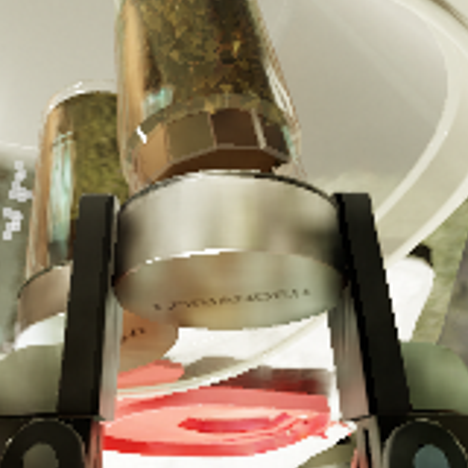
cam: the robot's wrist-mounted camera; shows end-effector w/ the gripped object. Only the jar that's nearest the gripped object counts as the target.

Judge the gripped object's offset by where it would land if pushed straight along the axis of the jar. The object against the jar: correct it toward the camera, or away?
away

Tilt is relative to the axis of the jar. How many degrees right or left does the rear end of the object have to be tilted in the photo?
7.9° right.

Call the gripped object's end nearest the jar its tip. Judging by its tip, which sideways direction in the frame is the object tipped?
Right

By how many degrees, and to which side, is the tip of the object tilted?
7.9° to the right

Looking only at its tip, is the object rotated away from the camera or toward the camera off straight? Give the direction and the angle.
Toward the camera, 7.2°

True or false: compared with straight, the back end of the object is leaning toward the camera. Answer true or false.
false

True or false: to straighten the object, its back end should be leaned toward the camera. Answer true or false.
true
